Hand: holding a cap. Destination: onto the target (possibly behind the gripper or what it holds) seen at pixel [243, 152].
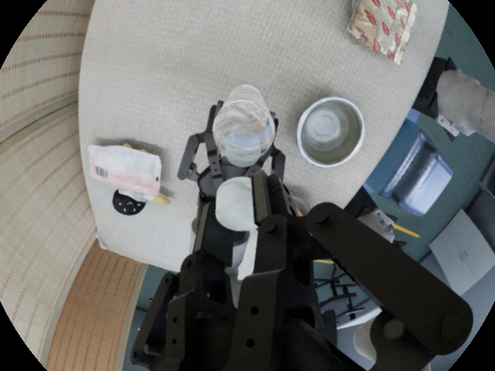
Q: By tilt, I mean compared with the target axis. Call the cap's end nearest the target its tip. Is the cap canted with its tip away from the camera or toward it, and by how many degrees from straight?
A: Tip toward the camera, 4°
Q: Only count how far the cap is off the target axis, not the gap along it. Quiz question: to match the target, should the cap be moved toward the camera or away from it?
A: Toward it
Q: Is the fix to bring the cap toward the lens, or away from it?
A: Toward the lens, 15.1 mm.
